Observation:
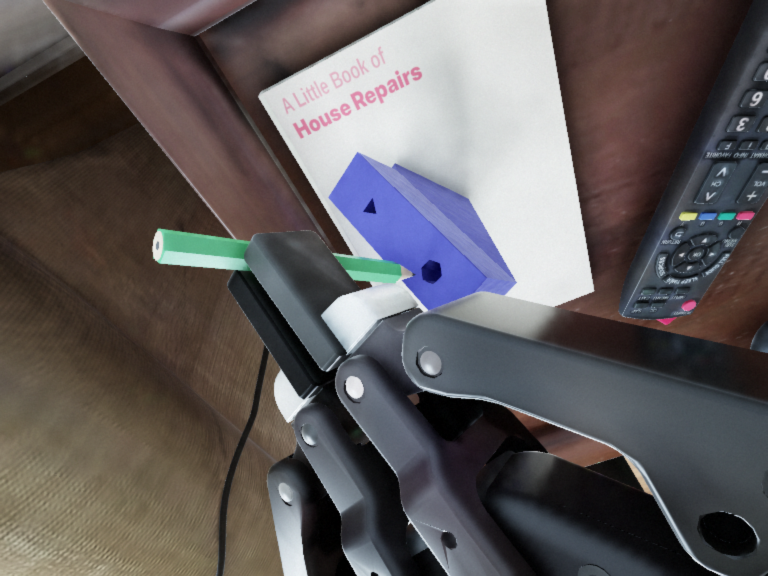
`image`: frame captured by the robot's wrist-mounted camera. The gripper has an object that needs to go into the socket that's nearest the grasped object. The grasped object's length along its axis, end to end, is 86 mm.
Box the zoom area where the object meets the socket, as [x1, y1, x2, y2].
[360, 200, 470, 310]
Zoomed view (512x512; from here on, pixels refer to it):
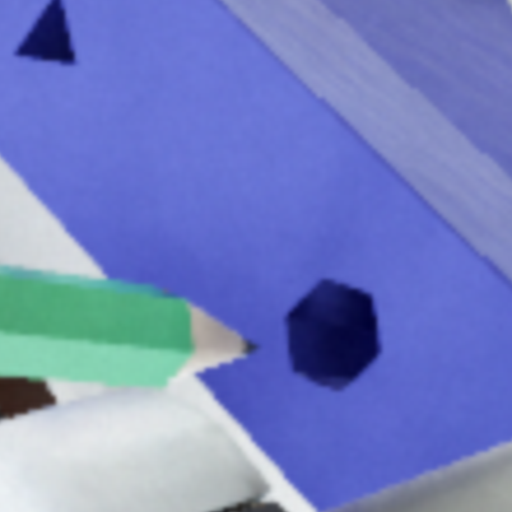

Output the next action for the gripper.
Tilt the object's rear end 8° toward the camera, pivoting on its leading end. Move the object 2 mm up in the image and 6 mm toward the camera. Then guide it straight in.

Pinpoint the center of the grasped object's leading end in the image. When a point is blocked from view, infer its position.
[256, 348]

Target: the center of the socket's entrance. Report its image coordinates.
[332, 334]

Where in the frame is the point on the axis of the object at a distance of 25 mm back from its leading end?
[21, 322]

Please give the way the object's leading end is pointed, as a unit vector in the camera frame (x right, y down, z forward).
[0.70, 0.05, 0.71]

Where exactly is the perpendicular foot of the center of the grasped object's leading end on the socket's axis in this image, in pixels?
[323, 333]

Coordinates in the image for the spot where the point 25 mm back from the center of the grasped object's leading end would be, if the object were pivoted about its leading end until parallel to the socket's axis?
[61, 323]

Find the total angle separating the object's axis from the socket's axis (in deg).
8°
